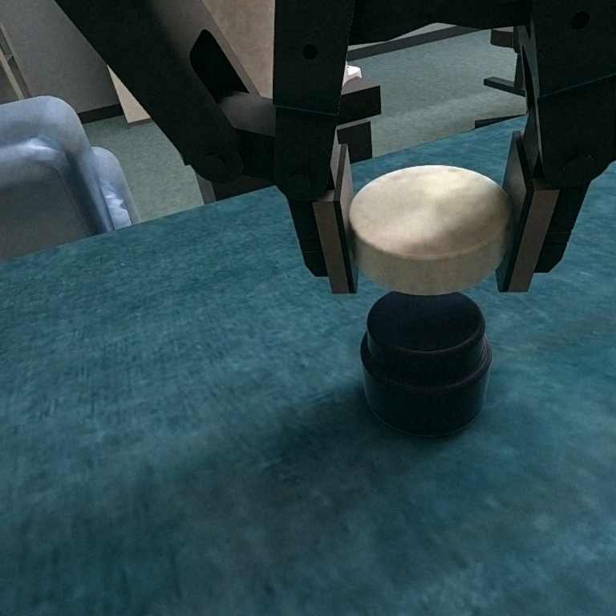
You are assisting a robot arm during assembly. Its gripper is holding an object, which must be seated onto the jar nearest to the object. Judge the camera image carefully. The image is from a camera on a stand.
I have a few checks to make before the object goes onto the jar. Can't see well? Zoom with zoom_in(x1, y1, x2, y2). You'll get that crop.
zoom_in(320, 160, 610, 450)
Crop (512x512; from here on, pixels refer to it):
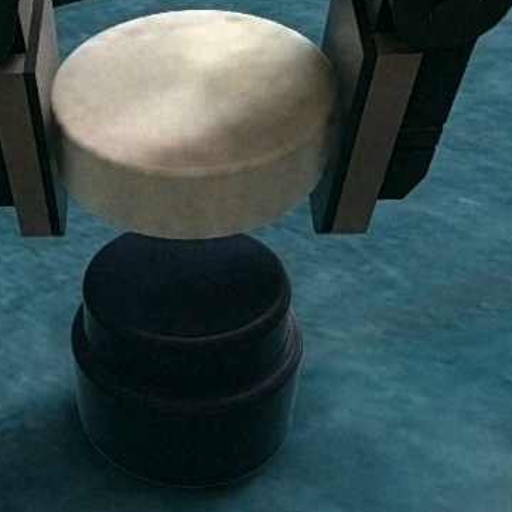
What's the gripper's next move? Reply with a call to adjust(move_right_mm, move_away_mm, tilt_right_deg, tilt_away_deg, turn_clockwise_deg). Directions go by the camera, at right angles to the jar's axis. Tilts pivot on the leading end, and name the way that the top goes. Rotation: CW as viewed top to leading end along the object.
adjust(-0.1, -2.0, 0, 8, 0)
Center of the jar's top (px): x=184, y=274
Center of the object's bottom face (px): x=186, y=149
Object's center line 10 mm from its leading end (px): x=188, y=95
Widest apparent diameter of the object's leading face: 271 px
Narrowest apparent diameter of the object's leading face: 167 px
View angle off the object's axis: 51°
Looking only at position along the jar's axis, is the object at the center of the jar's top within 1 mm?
No
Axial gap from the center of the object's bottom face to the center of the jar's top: 23.3 mm
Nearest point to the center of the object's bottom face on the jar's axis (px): x=186, y=156
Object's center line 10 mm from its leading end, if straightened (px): x=187, y=90
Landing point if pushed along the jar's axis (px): x=184, y=267
